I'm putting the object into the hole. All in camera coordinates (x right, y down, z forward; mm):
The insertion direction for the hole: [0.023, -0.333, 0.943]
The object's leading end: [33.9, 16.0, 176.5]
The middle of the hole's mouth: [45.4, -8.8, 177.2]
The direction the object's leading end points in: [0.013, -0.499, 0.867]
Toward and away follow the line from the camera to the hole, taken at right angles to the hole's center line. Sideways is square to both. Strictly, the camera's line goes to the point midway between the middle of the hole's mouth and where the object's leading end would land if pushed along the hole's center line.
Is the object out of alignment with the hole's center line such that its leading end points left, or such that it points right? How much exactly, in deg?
Right, 4.7°

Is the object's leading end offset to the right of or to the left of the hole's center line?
Left

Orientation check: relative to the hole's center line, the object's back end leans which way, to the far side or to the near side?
Far side

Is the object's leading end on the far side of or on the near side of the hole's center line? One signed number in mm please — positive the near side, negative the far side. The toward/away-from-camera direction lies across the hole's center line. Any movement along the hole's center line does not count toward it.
-14
